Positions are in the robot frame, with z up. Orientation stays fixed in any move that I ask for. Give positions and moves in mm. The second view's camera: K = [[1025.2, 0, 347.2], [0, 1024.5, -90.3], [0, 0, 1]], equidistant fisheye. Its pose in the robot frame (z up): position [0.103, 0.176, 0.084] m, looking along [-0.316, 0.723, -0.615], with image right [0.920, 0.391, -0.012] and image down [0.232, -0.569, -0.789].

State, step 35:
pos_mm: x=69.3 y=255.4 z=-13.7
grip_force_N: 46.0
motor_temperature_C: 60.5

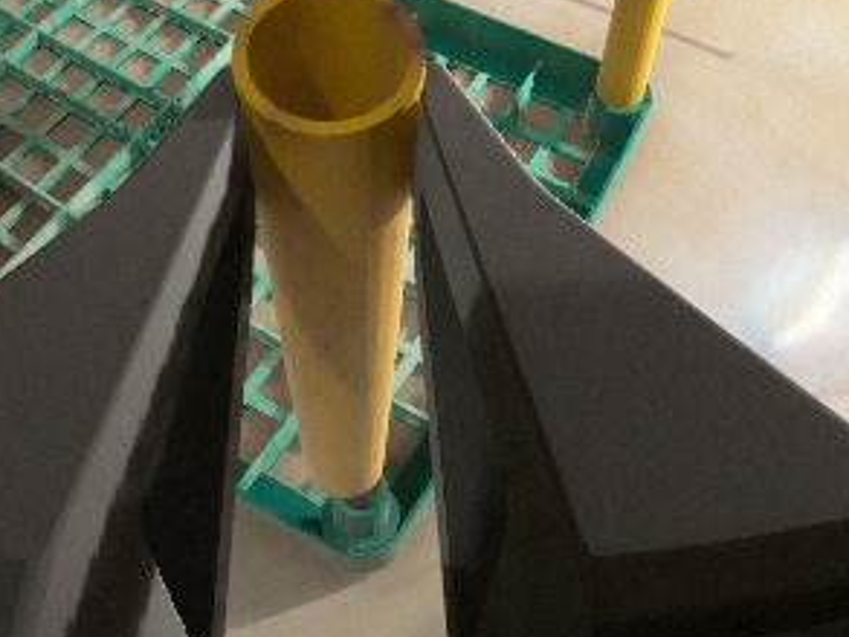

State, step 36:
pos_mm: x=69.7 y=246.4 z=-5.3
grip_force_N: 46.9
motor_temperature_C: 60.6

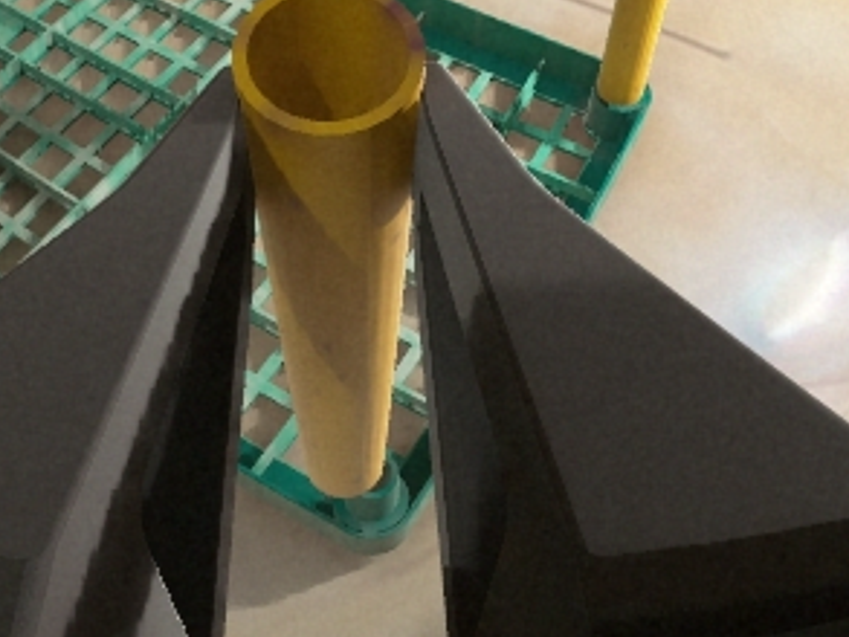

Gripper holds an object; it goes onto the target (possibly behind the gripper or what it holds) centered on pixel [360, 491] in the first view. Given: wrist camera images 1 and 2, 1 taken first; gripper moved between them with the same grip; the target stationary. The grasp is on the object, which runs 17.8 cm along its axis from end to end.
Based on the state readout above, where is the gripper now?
x=69.7 y=246.4 z=-5.3
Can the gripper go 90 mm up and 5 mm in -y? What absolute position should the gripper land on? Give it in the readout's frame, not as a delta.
x=69.7 y=241.4 z=84.7
